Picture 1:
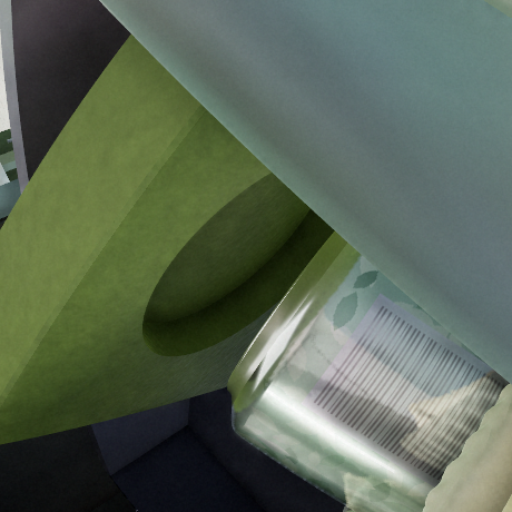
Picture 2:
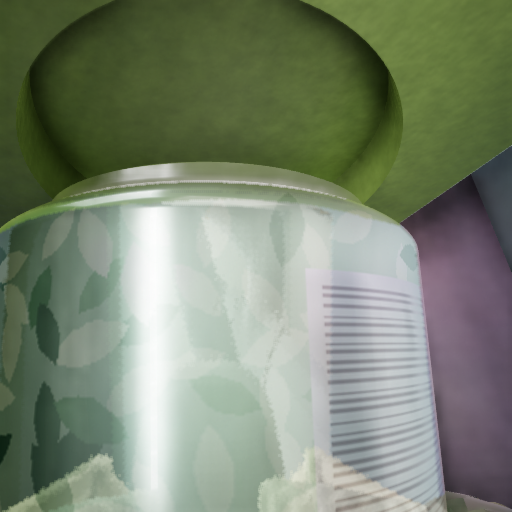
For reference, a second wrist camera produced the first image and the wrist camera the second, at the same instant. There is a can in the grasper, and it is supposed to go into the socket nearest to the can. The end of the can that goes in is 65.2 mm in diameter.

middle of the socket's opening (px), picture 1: (259, 262)
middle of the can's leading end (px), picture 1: (290, 301)
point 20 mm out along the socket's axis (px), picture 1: (316, 322)
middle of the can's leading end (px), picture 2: (212, 223)
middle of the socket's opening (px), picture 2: (218, 169)
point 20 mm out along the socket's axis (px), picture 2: (221, 264)
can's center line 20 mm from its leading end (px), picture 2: (212, 341)
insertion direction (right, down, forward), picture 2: [-0.07, -0.87, 0.48]
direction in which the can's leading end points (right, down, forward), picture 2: [-0.03, -0.97, 0.22]
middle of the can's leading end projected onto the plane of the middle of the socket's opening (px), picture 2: (211, 169)
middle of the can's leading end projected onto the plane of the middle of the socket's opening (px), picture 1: (257, 266)
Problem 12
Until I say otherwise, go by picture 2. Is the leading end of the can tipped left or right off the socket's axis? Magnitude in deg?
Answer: 1.3° right
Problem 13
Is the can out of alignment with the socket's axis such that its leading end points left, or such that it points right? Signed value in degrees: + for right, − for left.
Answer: 1.3
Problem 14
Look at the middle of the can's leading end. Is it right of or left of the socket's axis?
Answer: left
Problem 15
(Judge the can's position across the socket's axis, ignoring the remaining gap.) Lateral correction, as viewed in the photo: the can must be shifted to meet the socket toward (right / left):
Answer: Right
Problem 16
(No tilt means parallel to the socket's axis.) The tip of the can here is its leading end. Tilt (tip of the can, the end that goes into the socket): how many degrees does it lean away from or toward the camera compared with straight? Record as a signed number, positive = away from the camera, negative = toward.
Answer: -16.2°
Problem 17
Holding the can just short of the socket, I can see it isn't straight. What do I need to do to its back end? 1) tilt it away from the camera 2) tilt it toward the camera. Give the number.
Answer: 2
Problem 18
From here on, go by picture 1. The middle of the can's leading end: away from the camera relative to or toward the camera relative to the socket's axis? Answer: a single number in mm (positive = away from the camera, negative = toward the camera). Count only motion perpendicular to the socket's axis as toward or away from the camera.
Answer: 0.8
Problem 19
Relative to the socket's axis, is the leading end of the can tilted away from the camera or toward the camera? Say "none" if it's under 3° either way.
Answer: toward
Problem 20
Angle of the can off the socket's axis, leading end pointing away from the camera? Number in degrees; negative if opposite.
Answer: -12.5
